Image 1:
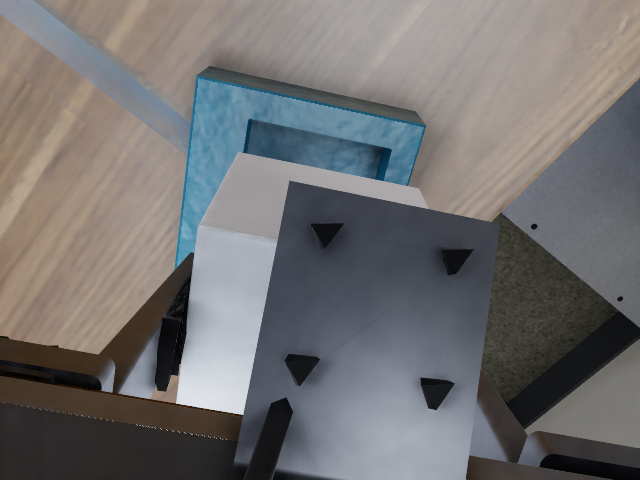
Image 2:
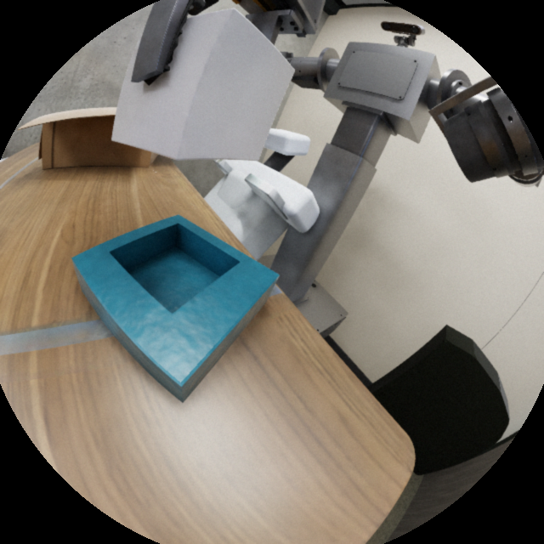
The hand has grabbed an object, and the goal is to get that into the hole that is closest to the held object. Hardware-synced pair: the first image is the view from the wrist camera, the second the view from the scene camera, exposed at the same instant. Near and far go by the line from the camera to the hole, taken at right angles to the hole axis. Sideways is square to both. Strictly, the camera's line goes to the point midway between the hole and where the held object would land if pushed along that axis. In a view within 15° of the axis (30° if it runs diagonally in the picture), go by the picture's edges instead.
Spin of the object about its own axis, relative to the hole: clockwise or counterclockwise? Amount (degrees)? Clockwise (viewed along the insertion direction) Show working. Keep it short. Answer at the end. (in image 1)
Across its leading end, its midline runs from (225,235) to (396,267)
Matched to the hole, that would run from (225,234) to (395,268)
So it's rolled about 0°
Answer: 0 deg
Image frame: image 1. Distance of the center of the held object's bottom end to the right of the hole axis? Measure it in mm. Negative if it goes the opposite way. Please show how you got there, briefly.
Leading end at (311,251), hole at (306,201)
Gap along the axis ≈ 73.1 mm
Pushed straight in, it lands at (314,186)
Its miss has a component of 6.7 px right
Scale that way ≈ 2.0 px/mm
Offset = 6.7 / 2.0 = 3.4 mm
Answer: 3.4
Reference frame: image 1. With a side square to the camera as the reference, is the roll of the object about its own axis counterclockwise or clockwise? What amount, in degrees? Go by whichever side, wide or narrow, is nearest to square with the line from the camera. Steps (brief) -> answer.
Across its leading end, its midline runs from (225,235) to (396,267)
Square to the camera, that would run from (224,246) to (398,256)
So it's rolled about 9° clockwise
Answer: clockwise, 9 deg
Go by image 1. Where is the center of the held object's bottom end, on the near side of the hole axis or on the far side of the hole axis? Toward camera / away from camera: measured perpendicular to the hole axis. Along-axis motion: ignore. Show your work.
Image 1: leading end at (311,251), hole at (306,201)
Image 2: leading end at (184,146), hole at (174,256)
Let g be the gap along the axis, d the offset away from image 1's camera, and s the offset to the right in image 1
s ≈ 3.3 mm
In image 1 it looks 18.6 mm out along the axis: 0.36 g + 0.93 d - 0.02 s = 18.6
In image 2 it looks 62.8 mm out along the axis: 0.8 g - 0.36 d + 0.49 s = 62.8
Solving: g = 72.8 mm, d = -8.1 mm
Answer: near side
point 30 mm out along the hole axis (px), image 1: (305,225)
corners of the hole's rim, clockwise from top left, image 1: (248,118), (392,149), (357,274), (227,249)
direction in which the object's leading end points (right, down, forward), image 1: [0.01, -0.42, 0.91]
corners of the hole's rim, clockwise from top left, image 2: (108,251), (178,223), (240,261), (172,313)
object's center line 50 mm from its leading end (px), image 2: (210,65)
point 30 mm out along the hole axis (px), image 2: (178,218)
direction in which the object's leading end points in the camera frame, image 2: [-0.34, 0.75, 0.57]
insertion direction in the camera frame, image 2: [-0.35, 0.75, 0.56]
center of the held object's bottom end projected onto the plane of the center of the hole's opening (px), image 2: (169,249)
